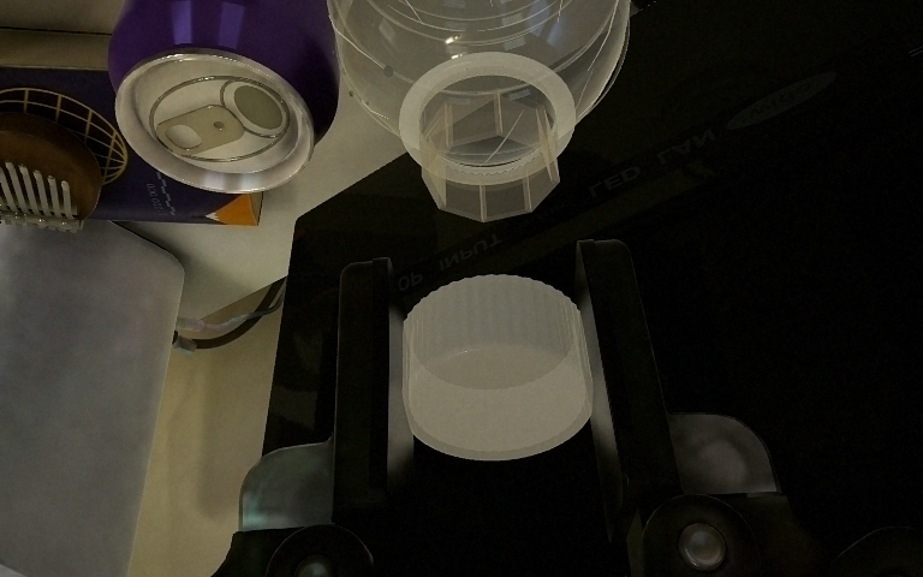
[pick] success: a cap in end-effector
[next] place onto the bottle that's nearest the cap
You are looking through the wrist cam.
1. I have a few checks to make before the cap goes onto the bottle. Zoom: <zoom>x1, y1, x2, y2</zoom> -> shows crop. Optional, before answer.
<zoom>330, 40, 750, 460</zoom>
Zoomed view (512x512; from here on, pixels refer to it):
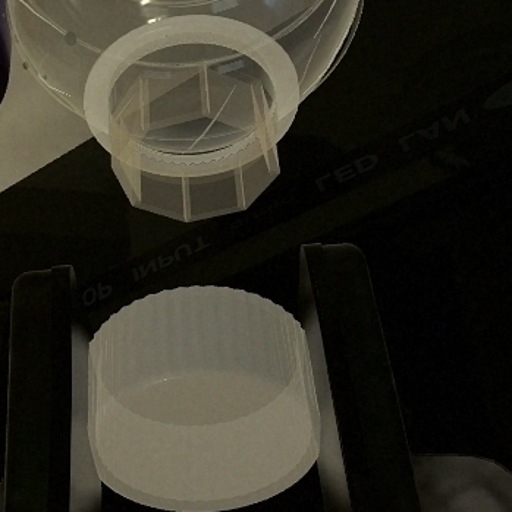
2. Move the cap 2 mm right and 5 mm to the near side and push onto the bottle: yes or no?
No. Tilt the cap's tail end 12° to the far side, pivoting on its leading end. Then make that move, and push it straight on.
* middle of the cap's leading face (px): (198, 365)
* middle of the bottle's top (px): (197, 170)
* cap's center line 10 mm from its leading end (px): (202, 427)
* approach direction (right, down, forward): [-0.03, -0.84, 0.55]
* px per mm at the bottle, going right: 7.1
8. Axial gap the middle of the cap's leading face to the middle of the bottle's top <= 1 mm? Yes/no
no
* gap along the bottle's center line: 29 mm
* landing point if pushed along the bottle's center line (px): (187, 194)
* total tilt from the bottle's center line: 12°
